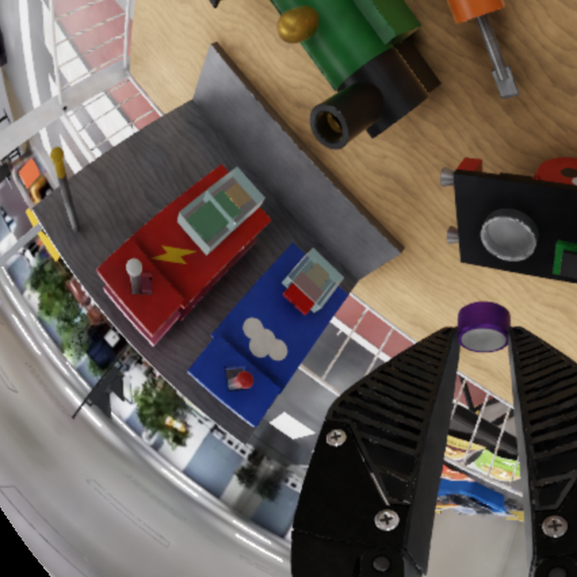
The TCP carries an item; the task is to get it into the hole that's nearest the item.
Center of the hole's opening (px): (507, 240)
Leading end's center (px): (484, 315)
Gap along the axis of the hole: 36.2 mm
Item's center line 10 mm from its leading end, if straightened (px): (475, 338)
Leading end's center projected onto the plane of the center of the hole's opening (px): (510, 248)
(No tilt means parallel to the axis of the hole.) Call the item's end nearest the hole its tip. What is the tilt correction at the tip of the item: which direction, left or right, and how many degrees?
Right, 17°
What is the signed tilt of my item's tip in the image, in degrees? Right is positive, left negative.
-17°
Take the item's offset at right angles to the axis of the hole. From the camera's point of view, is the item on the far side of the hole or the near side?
The far side
